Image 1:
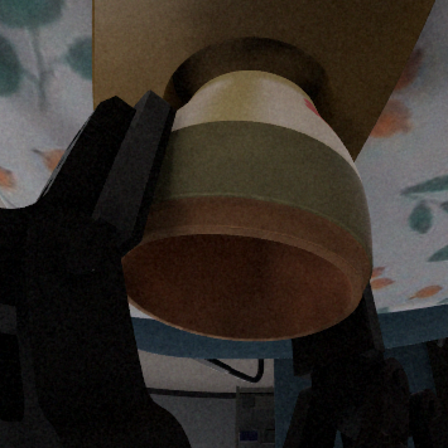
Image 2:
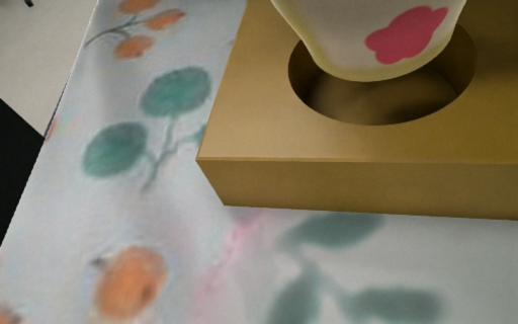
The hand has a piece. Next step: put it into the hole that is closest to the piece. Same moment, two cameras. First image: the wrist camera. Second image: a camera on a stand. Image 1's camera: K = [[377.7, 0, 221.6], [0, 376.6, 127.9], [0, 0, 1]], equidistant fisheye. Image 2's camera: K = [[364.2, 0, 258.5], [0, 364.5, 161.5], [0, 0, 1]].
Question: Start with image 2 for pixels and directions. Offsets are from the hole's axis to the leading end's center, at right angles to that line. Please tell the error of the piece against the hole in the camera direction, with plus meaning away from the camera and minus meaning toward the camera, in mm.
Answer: +1.4 mm
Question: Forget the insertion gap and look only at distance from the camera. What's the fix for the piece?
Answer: Move it toward the camera.
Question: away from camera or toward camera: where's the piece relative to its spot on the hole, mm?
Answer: away from camera, 1.4 mm
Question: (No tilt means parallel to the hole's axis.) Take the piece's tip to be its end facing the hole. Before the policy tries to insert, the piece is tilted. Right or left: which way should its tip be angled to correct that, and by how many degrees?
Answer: Left, 5 degrees
